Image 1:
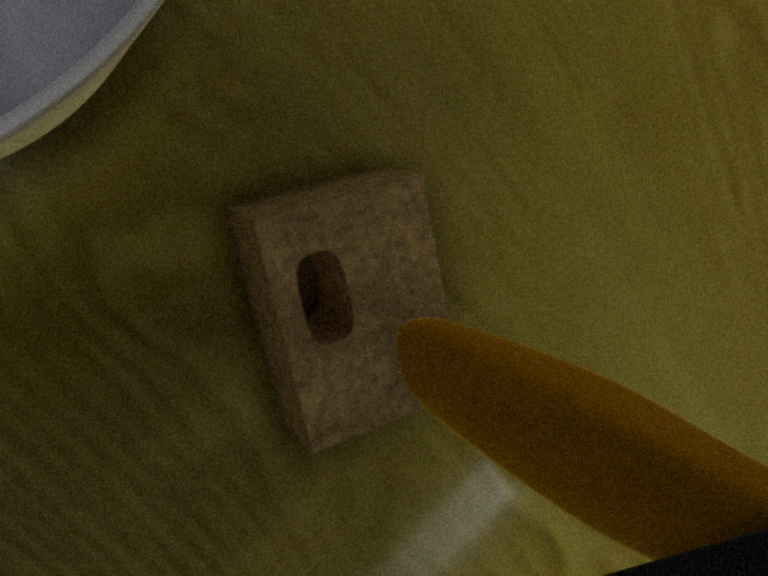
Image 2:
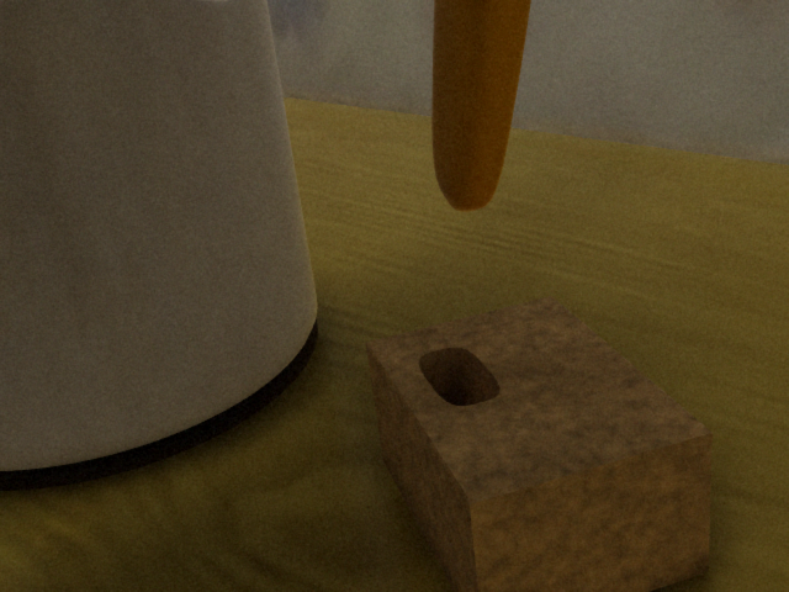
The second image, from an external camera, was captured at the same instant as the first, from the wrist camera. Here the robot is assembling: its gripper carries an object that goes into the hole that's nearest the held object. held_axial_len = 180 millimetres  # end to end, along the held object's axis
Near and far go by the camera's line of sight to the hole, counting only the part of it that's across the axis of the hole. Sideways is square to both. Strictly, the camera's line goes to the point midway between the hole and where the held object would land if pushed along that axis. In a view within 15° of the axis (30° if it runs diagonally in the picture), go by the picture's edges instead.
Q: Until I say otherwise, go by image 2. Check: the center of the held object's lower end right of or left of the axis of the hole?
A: right
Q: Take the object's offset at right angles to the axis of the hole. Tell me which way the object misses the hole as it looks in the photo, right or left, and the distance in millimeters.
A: Right, 3.7 millimeters
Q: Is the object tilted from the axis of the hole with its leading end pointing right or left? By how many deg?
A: left, 9.8°
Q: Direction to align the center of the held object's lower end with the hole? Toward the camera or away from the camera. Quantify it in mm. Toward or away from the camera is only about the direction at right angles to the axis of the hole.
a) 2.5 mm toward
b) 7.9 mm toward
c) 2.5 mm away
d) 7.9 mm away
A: c
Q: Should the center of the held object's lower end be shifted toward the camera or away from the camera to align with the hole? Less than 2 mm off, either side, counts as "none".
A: away
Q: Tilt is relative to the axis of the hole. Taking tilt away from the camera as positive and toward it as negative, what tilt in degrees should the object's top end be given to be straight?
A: +2.9°
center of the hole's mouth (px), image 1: (325, 298)
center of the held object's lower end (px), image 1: (404, 349)
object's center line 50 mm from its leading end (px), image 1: (618, 464)
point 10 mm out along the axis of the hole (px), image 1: (341, 307)
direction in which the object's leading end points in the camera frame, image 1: [-0.55, -0.24, 0.80]
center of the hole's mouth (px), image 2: (457, 375)
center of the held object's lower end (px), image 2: (461, 204)
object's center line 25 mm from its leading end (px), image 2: (475, 61)
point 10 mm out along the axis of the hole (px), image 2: (453, 328)
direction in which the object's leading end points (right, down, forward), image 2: [-0.05, 0.88, 0.47]
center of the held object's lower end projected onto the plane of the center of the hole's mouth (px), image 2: (478, 380)
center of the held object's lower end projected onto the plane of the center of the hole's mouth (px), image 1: (339, 309)
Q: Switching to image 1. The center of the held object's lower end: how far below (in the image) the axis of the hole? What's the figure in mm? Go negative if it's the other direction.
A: +0.4
